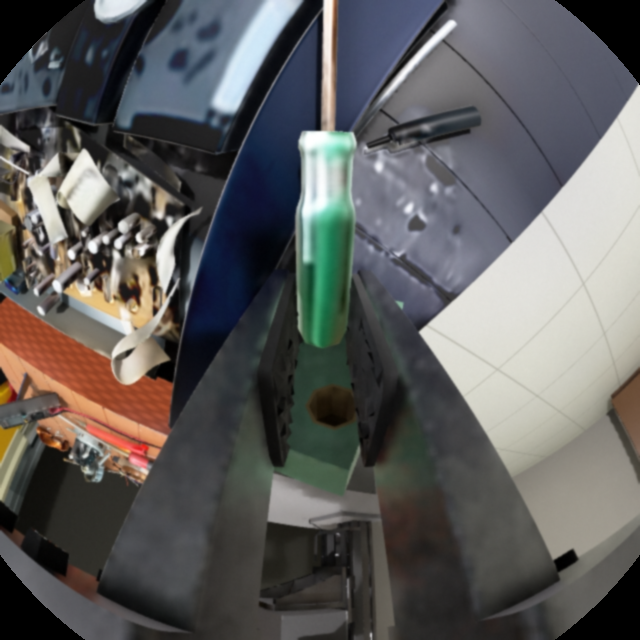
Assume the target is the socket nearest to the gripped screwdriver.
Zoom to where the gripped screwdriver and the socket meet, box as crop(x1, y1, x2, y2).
crop(80, 100, 420, 440)
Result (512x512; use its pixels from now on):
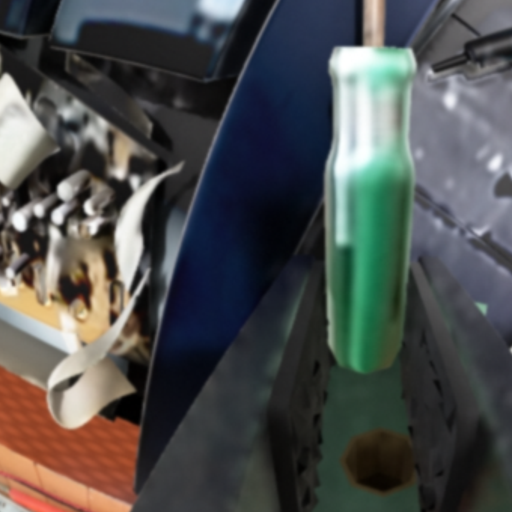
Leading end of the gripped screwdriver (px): (364, 353)
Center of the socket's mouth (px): (381, 460)
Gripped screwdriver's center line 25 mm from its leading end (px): (368, 237)
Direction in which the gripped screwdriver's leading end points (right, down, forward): [-0.02, 0.77, 0.64]
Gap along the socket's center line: 37.1 mm
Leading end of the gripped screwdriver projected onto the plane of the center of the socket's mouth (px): (365, 459)
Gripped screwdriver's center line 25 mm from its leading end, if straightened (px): (364, 235)
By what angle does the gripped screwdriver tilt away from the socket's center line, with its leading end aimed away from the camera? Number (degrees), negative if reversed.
1
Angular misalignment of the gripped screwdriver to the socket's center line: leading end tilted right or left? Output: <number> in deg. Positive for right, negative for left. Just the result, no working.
-2
